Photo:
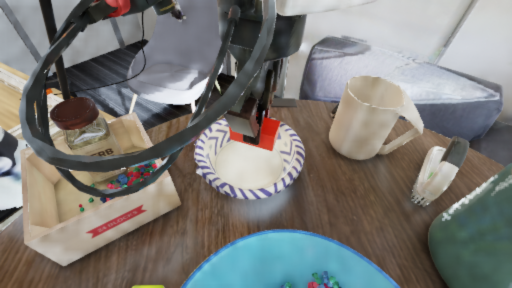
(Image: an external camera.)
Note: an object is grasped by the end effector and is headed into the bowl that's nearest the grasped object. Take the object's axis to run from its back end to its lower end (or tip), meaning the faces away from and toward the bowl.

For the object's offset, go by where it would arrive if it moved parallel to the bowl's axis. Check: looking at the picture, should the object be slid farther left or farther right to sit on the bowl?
Farther left
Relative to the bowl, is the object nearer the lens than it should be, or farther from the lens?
Farther
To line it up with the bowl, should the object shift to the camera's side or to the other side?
the camera's side
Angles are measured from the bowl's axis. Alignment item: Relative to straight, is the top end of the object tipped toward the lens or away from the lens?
The top end is tipped 4° toward the lens.
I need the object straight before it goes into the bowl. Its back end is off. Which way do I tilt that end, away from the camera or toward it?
Away from the camera.
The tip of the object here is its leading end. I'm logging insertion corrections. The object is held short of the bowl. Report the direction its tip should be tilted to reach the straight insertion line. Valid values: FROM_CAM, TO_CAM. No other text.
TO_CAM
